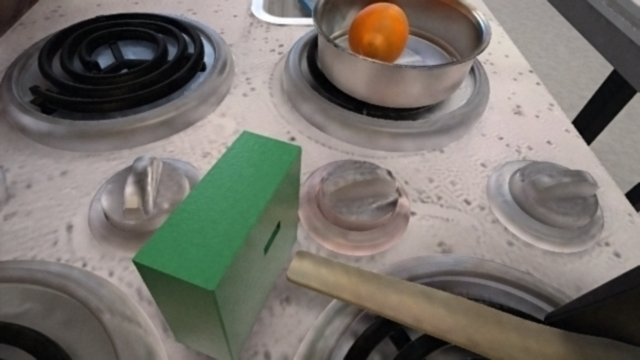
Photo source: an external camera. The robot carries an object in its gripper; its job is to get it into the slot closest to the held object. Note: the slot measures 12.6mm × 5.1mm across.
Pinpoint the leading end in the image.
(291, 263)
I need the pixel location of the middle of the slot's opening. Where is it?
(272, 237)
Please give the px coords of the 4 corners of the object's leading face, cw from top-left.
(297, 247), (298, 251), (285, 280), (284, 276)
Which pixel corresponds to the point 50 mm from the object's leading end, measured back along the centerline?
(451, 322)
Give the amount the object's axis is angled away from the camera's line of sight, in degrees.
78.4 degrees
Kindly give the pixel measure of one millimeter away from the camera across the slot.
0.8
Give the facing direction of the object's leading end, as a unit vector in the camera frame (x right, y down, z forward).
[-0.94, -0.29, 0.20]
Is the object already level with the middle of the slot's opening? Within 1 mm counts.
no
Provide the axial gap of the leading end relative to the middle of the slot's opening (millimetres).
9.8 mm
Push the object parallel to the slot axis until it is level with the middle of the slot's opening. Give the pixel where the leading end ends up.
(263, 254)
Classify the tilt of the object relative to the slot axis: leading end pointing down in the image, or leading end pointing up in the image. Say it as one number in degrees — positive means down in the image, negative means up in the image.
-0.4
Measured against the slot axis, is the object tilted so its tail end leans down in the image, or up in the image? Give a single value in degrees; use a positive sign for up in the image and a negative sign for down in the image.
-0.4
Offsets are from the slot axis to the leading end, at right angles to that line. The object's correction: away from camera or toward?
Away from the camera.
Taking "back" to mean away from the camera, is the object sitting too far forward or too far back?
too far forward
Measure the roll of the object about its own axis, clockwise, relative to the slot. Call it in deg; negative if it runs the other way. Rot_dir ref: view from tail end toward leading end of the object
-10.0
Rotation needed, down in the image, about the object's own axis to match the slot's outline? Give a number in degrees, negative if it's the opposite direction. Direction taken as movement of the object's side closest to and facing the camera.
-10.0
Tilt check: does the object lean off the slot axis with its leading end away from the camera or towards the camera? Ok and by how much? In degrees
away, 1.0 degrees
